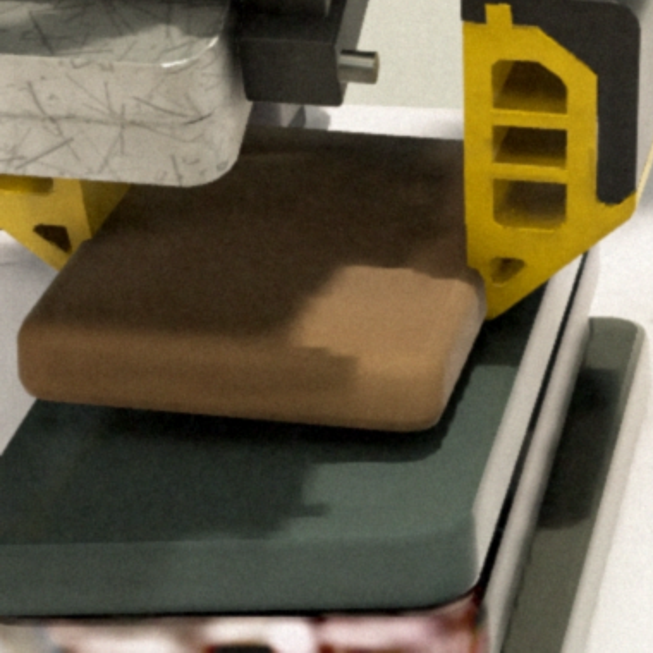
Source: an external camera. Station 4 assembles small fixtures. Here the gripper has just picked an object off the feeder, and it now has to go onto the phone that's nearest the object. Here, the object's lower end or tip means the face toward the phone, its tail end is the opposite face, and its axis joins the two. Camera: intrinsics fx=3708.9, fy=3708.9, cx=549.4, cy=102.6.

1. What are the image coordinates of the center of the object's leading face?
(292, 300)

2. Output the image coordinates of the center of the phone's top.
(303, 324)

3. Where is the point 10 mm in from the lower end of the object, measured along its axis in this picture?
(292, 239)

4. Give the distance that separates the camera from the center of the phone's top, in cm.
58.2 cm

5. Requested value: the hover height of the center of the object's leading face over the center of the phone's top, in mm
7 mm

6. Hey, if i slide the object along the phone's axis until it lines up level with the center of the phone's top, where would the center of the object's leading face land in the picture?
(296, 339)

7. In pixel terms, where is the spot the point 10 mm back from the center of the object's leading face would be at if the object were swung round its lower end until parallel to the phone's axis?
(286, 239)

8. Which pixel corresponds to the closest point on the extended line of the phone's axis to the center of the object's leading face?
(299, 285)

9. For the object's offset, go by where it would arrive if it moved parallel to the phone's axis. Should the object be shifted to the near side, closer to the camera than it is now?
No

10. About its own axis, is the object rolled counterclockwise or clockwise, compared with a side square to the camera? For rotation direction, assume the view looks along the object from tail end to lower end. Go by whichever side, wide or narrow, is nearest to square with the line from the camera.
clockwise

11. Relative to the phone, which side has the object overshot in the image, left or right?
Left

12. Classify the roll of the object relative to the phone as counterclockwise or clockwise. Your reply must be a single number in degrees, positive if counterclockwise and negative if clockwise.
-1.4

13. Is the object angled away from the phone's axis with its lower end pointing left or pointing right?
left

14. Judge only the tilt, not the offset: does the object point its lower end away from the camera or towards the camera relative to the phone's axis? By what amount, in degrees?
away, 0.8°

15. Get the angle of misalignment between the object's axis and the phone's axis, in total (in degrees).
5.3°
